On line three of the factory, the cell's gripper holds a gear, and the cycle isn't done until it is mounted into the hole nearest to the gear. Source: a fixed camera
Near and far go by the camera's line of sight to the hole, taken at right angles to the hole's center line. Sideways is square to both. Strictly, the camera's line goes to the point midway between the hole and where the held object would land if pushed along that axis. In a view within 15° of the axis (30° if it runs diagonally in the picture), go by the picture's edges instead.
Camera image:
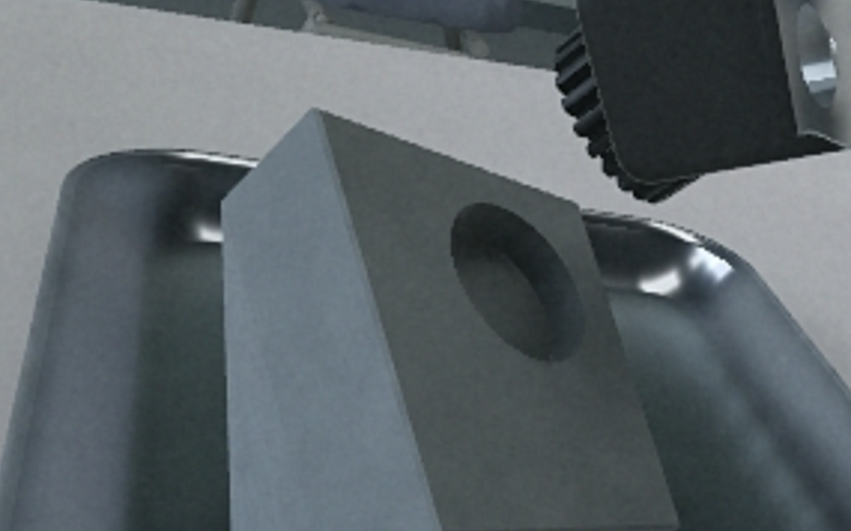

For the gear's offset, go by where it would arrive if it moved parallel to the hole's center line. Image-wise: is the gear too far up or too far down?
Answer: Too far up
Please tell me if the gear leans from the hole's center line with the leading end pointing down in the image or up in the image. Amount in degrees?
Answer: up, 2 degrees
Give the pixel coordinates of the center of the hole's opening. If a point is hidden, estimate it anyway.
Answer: (521,283)
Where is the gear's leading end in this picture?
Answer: (613,125)
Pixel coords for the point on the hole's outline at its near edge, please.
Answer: (481,316)
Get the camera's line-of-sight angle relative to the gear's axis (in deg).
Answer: 65 degrees
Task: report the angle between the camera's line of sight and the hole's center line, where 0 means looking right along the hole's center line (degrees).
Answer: 55 degrees
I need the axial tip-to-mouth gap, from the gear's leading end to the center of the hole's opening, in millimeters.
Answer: 22.0 mm
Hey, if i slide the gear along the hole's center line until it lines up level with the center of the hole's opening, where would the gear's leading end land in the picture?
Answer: (500,214)
